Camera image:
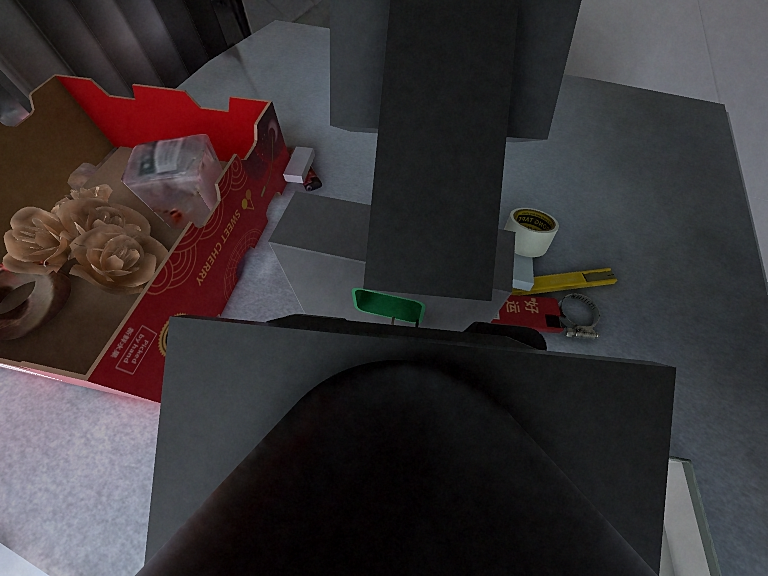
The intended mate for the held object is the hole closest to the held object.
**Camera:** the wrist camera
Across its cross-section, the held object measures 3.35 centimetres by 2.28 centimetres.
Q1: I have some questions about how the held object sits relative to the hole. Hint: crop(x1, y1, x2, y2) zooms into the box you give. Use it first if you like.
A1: crop(310, 240, 500, 430)
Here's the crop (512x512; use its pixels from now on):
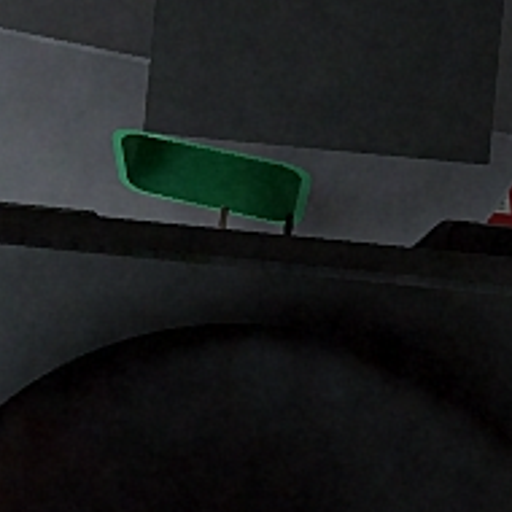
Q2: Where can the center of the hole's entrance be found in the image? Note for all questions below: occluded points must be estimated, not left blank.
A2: x=209, y=179
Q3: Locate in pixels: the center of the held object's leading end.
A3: x=257, y=214
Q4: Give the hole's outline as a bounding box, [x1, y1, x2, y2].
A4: [119, 129, 304, 225]
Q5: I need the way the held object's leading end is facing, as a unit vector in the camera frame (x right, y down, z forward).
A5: [0.13, -0.91, 0.40]
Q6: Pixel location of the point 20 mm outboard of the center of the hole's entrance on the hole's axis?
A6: x=185, y=269
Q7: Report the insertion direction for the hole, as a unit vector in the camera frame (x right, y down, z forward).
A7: [0.24, -0.84, 0.48]
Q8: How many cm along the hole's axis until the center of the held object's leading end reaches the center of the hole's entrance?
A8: 0.42 cm
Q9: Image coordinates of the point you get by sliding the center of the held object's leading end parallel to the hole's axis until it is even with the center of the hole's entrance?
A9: x=261, y=196
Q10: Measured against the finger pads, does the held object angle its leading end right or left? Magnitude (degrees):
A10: Hard to tell from this view: somewhere between 5 degrees left and 51 degrees right. A closer look or another angle would help.
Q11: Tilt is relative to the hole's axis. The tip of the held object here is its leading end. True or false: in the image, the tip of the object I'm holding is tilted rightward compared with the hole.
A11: False
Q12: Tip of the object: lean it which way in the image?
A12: Right
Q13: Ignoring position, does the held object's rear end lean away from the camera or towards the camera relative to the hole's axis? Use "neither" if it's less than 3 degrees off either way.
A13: away
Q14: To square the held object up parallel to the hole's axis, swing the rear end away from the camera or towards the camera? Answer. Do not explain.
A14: towards
